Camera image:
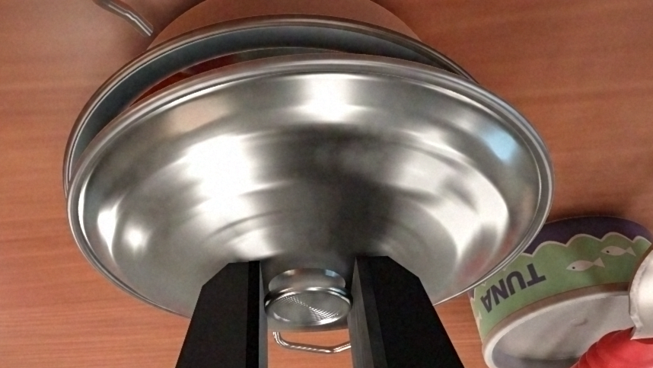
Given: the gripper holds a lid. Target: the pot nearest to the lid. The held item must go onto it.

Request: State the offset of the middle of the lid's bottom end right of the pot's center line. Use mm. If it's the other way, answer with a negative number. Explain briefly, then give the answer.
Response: Leading end at [303, 234], pot at [285, 223]
Gap along the axis ≈ 7.8 mm
Pushed straight on, it lands at [302, 207]
Its miss has a component of 17.4 px right
Scale that way ≈ 4.42 px/mm
Offset = 17.4 / 4.42 = 3.9 mm
Answer: +3.9

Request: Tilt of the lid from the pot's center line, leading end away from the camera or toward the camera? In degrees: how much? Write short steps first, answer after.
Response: If it were straight, the lid would be seen about 51° from end-on
It's seen about 58° from end-on
Its back end leans 58 - 51 = 7° away from the camera, so its leading end points toward the camera
Answer: toward, 7 degrees

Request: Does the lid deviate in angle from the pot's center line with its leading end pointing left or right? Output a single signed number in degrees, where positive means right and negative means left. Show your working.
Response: Leading end at [303, 234]
10 mm back along its center line: [306, 276]
If it were straight, that would be at [305, 273]
The difference has a component of 0.8 px right
At about 5.02 px/mm, that's 0.8 / 5.02 = 0.2 mm
Its back end leans asin(0.2 / 10) = 1° that way, so its leading end points left
Answer: -1

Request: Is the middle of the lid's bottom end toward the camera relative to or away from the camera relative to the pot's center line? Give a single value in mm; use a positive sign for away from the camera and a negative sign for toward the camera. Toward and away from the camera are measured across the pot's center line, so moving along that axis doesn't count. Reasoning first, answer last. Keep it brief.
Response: Leading end at [303, 234], pot at [285, 223]
Gap along the axis ≈ 7.8 mm
Pushed straight on, it lands at [302, 207]
Its miss has a component of 15.7 px toward the camera
Scale that way ≈ 2.91 px/mm
Offset = 15.7 / 2.91 = 5.4 mm
Answer: -5.4

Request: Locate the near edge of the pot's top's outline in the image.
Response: [274, 14]

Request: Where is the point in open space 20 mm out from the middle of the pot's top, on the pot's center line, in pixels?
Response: [286, 297]

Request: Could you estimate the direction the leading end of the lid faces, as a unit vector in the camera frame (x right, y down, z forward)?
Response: [-0.01, -0.83, 0.56]

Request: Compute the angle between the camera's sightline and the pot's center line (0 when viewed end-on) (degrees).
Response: 50 degrees
